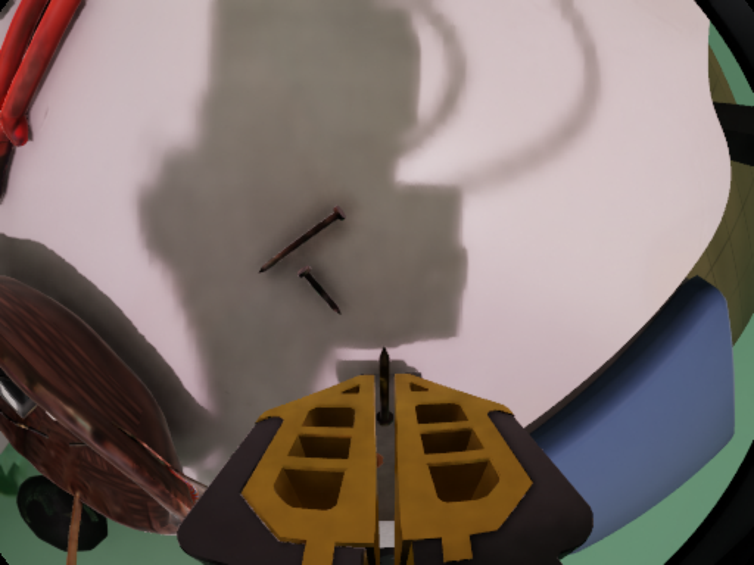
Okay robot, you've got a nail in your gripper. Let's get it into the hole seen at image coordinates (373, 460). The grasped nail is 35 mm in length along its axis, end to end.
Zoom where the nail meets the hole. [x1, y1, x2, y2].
[320, 330, 470, 480]
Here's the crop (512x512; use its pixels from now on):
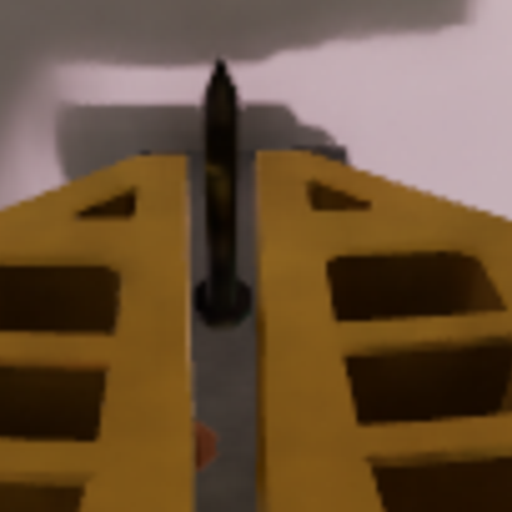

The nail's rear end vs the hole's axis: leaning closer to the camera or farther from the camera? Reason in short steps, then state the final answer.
Leading end at (222, 305)
30 mm back along its center line: (220, 101)
If it were straight, that would be at (219, 70)
The difference has a component of 29.0 px closer to the camera
At about 7.76 px/mm, that's 29.0 / 7.76 = 3.7 mm
Its rear end leans asin(3.7 / 30) = 7° that way, so its leading end points farther from the camera
=> Closer

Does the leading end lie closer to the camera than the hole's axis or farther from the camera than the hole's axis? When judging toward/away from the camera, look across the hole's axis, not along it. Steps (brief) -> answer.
Leading end at (222, 305), hole at (185, 445)
Gap along the axis ≈ 20.9 mm
Pushed straight in, it lands at (223, 419)
Its miss has a component of 24.5 px farther from the camera
Scale that way ≈ 7.24 px/mm
Offset = 24.5 / 7.24 = 3.4 mm
=> Farther
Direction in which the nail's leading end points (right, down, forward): [0.02, 0.84, 0.54]
